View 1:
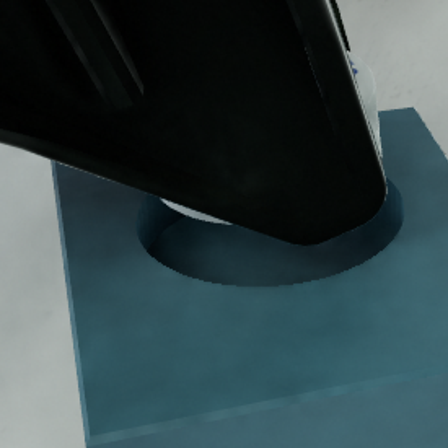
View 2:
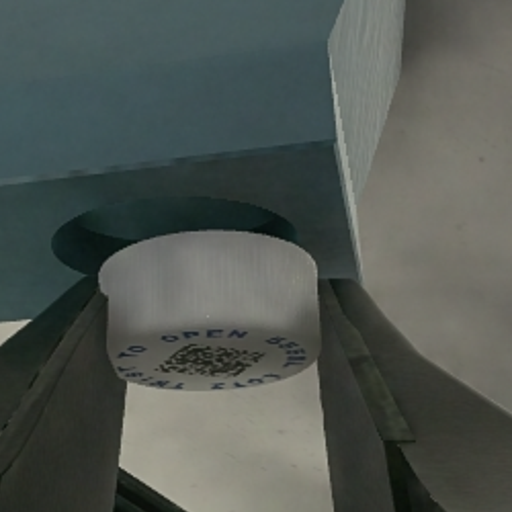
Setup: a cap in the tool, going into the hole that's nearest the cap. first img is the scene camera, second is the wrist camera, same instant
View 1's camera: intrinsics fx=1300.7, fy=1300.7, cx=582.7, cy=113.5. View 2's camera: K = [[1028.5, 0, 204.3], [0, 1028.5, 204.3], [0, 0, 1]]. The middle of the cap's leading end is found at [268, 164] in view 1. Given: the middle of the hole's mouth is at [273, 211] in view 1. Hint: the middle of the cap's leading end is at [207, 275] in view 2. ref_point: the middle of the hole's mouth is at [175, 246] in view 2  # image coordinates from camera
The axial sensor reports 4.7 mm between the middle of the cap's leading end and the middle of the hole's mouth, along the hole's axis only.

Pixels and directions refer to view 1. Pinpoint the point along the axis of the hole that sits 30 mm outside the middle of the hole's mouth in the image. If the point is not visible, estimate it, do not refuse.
[263, 3]
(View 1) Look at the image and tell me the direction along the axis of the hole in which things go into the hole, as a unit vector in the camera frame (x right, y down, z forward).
[-0.07, 0.89, 0.46]
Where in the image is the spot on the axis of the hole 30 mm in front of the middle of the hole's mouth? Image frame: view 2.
[180, 462]
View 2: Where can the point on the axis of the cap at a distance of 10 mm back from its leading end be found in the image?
[210, 344]
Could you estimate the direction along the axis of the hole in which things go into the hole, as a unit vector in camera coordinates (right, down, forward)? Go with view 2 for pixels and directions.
[-0.04, -0.92, 0.40]
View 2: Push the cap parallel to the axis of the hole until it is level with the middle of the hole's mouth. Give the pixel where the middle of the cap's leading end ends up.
[206, 244]
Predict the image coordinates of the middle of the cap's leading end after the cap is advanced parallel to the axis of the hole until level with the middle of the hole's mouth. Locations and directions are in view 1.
[270, 194]
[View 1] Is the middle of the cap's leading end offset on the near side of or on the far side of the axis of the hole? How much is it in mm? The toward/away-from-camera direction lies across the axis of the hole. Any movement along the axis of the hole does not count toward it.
Far side, 4.4 mm
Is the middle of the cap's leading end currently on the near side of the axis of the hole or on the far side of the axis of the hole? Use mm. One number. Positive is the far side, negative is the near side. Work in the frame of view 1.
4.4
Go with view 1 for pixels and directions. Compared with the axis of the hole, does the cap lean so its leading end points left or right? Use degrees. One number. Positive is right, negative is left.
2.9
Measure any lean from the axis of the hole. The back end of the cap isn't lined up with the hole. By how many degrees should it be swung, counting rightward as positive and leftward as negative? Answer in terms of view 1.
+2.9°
